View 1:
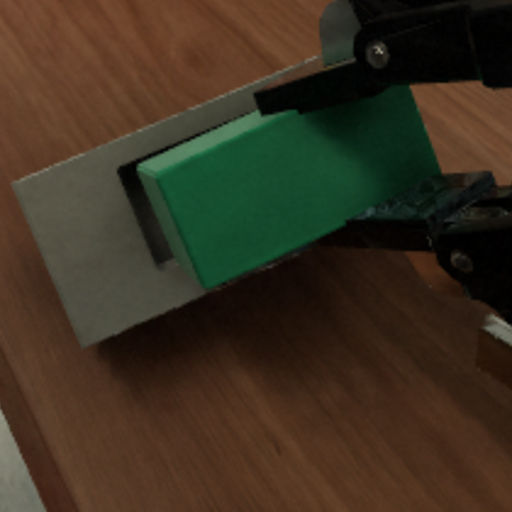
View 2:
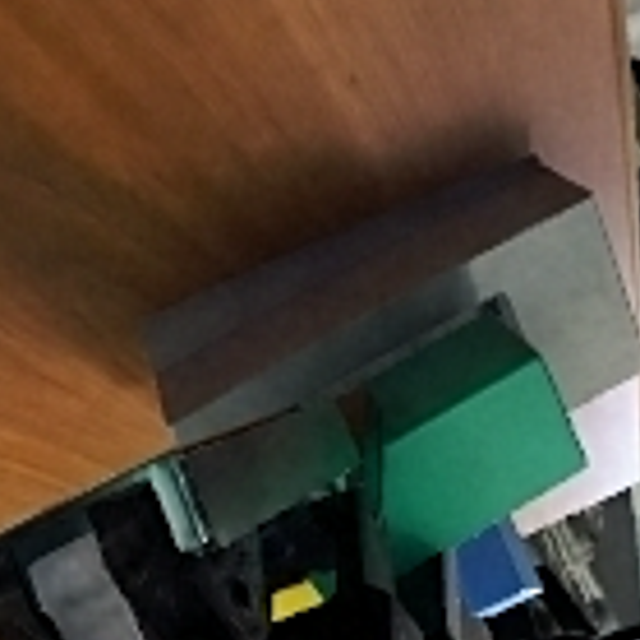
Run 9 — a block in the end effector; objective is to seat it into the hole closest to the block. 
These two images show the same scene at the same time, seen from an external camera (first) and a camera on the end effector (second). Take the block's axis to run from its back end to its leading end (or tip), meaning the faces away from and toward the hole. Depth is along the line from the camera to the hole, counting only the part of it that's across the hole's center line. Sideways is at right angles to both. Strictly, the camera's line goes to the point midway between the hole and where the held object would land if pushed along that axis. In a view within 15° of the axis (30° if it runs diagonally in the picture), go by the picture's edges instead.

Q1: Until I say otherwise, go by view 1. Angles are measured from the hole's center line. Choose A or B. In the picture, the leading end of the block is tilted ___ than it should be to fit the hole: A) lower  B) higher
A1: B

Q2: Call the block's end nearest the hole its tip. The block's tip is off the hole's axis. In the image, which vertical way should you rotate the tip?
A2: Down

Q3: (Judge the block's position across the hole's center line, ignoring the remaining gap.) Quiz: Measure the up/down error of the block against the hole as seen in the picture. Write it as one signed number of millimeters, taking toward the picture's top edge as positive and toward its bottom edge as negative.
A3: +2.1 mm

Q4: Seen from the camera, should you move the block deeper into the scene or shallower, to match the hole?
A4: Shallower

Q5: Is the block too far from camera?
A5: Yes

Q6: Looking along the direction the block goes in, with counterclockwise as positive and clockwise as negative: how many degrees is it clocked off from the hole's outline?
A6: 2°
